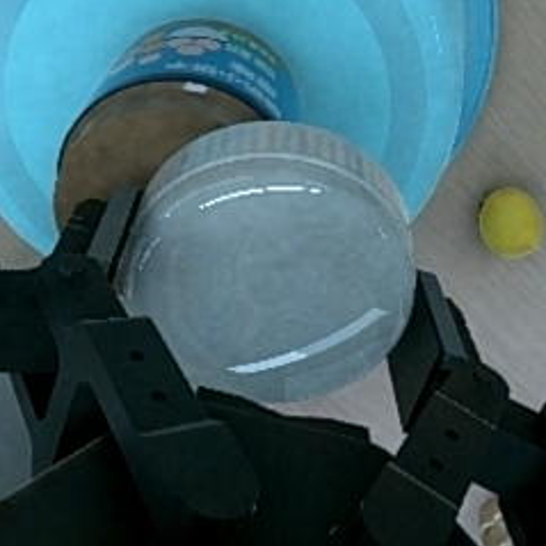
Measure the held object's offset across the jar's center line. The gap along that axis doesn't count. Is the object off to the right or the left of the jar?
It's off to the right.

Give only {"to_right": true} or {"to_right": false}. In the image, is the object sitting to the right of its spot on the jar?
{"to_right": true}

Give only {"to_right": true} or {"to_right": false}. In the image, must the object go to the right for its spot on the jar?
{"to_right": false}

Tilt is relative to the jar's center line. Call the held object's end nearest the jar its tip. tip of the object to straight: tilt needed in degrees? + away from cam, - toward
+2°

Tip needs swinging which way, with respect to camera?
Away from the camera.

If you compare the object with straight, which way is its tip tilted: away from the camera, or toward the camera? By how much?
Toward the camera, 2 degrees
